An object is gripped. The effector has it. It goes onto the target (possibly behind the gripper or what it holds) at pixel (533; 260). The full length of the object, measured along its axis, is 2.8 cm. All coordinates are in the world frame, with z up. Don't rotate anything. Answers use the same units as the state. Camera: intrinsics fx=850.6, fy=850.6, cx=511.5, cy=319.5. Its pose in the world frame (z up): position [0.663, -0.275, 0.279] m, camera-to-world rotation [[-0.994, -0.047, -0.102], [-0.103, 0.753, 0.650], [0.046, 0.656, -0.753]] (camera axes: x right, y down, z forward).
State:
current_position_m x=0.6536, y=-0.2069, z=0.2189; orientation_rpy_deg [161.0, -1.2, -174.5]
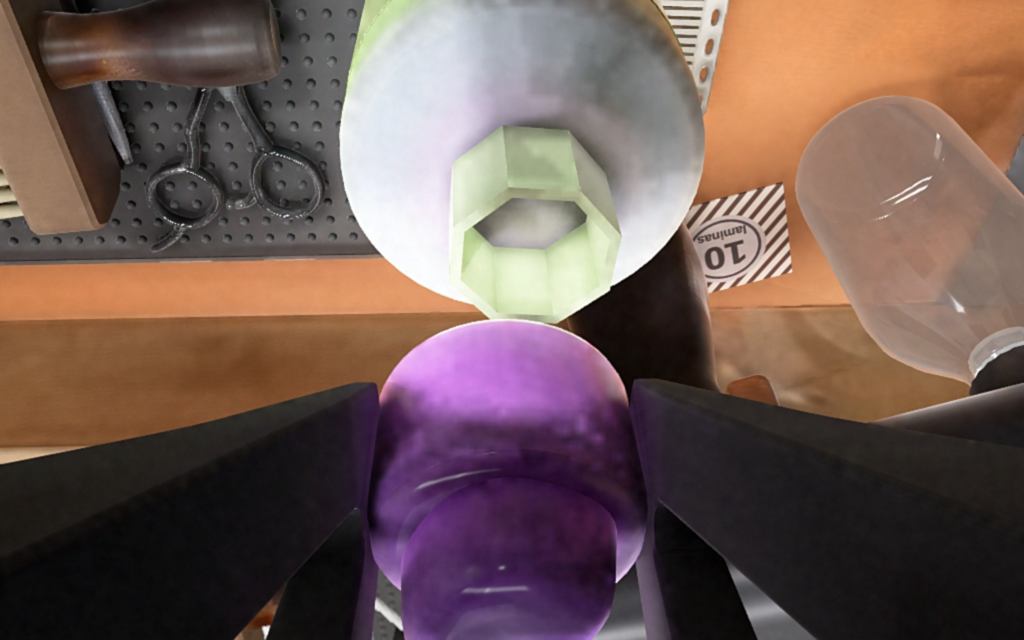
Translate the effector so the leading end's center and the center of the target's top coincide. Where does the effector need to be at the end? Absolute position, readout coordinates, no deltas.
x=0.6495, y=-0.2128, z=0.1986
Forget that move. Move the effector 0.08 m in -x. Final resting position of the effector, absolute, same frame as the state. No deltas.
x=0.5736, y=-0.2069, z=0.2189
